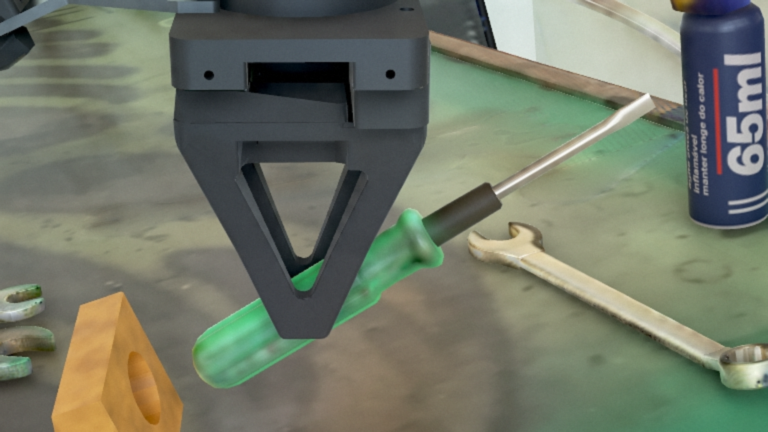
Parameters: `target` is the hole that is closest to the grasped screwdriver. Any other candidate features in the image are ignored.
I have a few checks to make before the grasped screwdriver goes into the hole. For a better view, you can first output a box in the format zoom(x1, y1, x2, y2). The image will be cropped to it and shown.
zoom(50, 162, 320, 432)
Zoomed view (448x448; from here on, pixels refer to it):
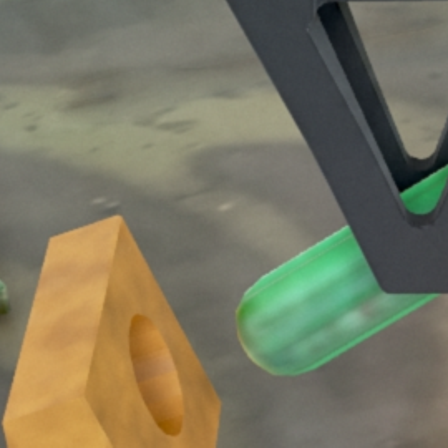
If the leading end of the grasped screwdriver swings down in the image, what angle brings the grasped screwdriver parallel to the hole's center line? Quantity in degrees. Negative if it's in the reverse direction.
-12
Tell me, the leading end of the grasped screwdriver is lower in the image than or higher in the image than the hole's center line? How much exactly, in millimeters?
0 mm
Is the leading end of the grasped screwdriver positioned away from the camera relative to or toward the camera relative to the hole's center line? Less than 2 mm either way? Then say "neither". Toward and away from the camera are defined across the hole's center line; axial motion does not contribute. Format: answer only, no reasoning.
neither
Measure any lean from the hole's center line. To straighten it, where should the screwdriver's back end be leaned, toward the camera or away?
It should be leaned away from the camera.
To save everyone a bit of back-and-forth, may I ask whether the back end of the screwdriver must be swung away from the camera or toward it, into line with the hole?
Away
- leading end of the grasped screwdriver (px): [248, 347]
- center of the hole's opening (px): [156, 375]
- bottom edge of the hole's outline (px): [175, 436]
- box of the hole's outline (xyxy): [128, 314, 183, 436]
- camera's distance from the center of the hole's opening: 45.8 cm
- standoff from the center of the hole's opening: 18 mm
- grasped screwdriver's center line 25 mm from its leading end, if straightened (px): [373, 306]
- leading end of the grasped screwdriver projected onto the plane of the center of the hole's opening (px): [156, 377]
